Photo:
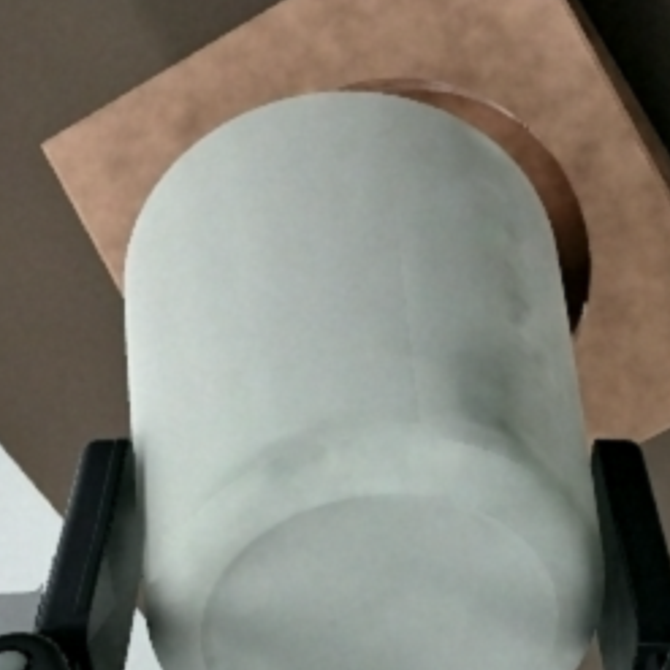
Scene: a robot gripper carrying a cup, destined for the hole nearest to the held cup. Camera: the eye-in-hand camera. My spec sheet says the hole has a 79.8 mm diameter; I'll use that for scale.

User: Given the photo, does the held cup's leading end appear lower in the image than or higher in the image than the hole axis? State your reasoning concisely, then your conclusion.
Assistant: Leading end at [343, 293], hole at [397, 270]
Gap along the axis ≈ 44.2 mm
Pushed straight in, it lands at [381, 277]
Its miss has a component of 7.4 px toward the bottom of the picture
Scale that way ≈ 4.77 px/mm
Offset = 7.4 / 4.77 = 1.6 mm
=> lower
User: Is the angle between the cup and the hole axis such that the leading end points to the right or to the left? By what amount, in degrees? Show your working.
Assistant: Leading end at [343, 293]
50 mm back along its center line: [363, 468]
If it were straight, that would be at [279, 319]
The difference has a component of 74.3 px to the right
At about 6.96 px/mm, that's 74.3 / 6.96 = 10.7 mm
Its back end leans asin(10.7 / 50) = 12° that way, so its leading end points to the left
=> left, 12°
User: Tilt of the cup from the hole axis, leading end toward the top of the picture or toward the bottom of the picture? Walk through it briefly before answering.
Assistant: Leading end at [343, 293]
50 mm back along its center line: [363, 468]
If it were straight, that would be at [279, 319]
The difference has a component of 154.6 px toward the bottom of the picture
At about 7.02 px/mm, that's 154.6 / 7.02 = 22.0 mm
Its back end leans asin(22.0 / 50) = 26° that way, so its leading end points toward the top of the picture
=> up
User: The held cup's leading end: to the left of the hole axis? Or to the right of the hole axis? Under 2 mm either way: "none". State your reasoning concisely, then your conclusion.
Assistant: Leading end at [343, 293], hole at [397, 270]
Gap along the axis ≈ 44.2 mm
Pushed straight in, it lands at [381, 277]
Its miss has a component of 16.2 px to the left
Scale that way ≈ 4.73 px/mm
Offset = 16.2 / 4.73 = 3.4 mm
=> left
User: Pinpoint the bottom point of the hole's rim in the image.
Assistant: [397, 458]
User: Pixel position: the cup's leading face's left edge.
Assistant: [127, 314]
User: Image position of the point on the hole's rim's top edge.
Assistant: [397, 77]
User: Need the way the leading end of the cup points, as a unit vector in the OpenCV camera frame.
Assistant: [-0.09, -0.51, 0.85]
